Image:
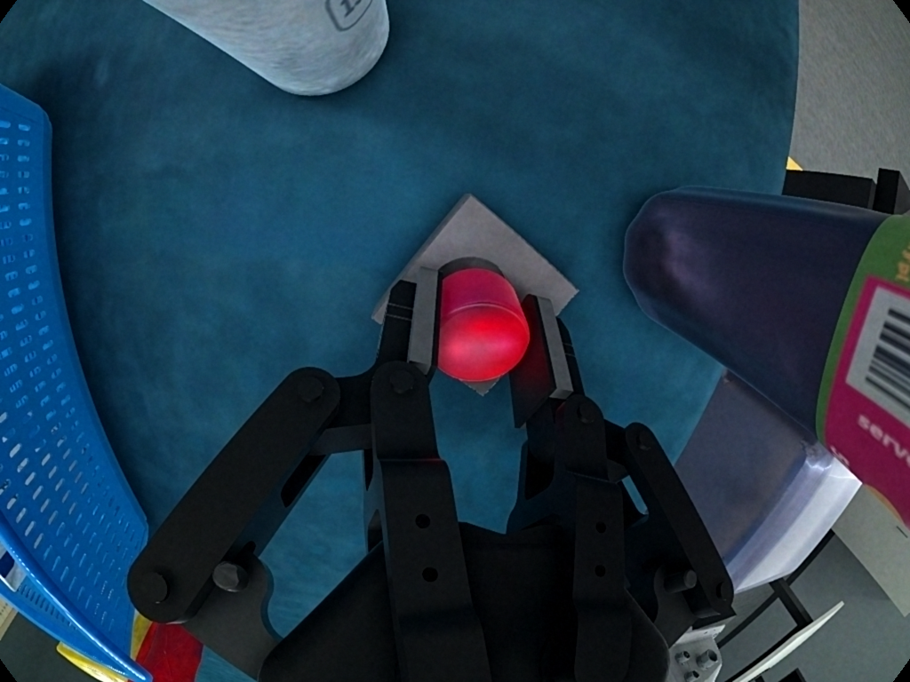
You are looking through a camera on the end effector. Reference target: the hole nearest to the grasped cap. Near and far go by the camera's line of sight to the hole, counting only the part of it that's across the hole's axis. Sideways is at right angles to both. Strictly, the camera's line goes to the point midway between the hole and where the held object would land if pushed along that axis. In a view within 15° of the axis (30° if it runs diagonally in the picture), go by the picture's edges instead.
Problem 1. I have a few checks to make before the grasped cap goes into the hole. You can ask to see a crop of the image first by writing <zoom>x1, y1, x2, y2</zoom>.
<zoom>410, 220, 560, 370</zoom>
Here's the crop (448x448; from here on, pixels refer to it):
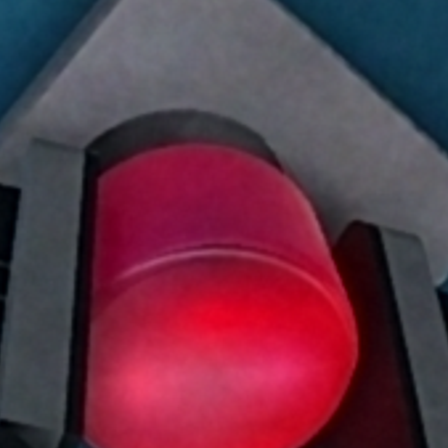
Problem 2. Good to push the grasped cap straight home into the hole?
No. Swing the grasped cap's back end 7° to the right and 14° nearer to the camera, pivoting on its leading end. Then guide it straight in.
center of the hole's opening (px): [178, 243]
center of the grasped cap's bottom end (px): [187, 267]
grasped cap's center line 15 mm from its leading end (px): [204, 349]
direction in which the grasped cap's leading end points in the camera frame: [-0.07, -0.61, 0.79]
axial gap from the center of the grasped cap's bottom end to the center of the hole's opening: 10 mm
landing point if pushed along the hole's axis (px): [177, 243]
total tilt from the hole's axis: 16°
